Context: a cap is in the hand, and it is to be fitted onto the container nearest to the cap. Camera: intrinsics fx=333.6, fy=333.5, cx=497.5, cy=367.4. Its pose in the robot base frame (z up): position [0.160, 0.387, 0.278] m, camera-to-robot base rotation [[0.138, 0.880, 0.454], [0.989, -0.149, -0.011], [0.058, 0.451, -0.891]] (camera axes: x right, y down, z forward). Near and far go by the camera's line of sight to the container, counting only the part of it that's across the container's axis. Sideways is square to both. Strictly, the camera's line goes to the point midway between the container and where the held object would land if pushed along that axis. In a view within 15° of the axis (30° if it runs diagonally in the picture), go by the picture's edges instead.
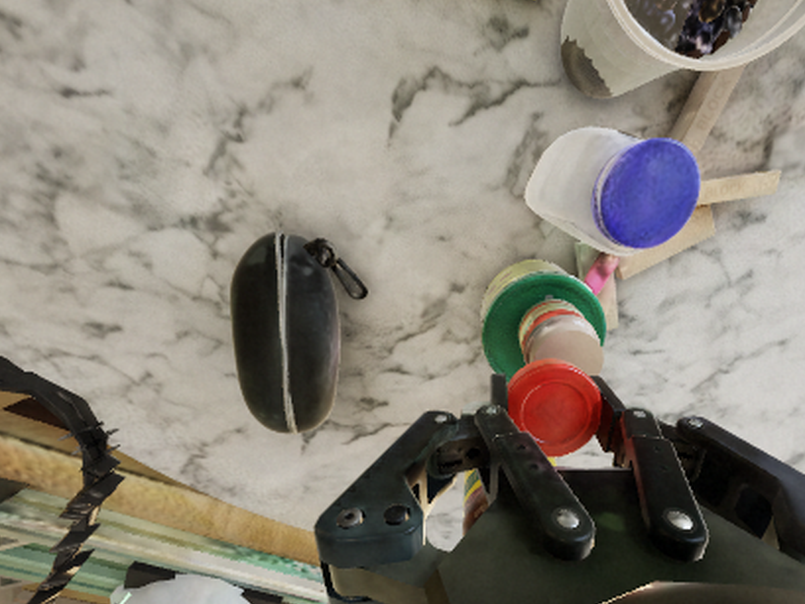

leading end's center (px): (548, 403)
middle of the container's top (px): (568, 364)
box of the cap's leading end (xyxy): [503, 358, 593, 444]
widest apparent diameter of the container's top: 74 px
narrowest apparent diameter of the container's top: 62 px
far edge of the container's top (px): (580, 391)
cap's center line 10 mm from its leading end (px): (552, 410)
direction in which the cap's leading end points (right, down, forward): [-0.03, -0.24, 0.97]
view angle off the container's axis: 30°
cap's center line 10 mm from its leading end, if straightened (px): (552, 415)
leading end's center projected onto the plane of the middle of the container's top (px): (538, 374)

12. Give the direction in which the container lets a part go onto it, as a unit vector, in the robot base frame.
[0.00, 0.00, -1.00]

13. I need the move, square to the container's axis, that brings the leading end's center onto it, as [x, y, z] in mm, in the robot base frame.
[-3.9, 16.9, 0.0]

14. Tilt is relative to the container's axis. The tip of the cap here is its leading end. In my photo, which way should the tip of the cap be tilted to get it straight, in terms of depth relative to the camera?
Toward the camera
